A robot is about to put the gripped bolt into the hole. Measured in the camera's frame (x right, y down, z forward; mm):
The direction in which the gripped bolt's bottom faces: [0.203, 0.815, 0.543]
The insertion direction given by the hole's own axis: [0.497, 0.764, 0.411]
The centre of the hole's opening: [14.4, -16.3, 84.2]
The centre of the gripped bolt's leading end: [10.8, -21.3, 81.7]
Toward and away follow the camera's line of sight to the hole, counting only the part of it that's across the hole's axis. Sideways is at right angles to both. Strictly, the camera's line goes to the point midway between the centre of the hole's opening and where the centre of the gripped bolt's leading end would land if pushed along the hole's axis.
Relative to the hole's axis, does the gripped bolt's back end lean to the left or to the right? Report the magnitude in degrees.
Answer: 17.9° right
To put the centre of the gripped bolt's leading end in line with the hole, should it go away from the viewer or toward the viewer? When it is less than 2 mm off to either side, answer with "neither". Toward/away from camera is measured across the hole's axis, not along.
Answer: neither
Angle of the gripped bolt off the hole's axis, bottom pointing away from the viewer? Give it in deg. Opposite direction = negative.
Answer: 5.7
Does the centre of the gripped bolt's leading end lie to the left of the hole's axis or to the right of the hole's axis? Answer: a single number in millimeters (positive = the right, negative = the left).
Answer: 0
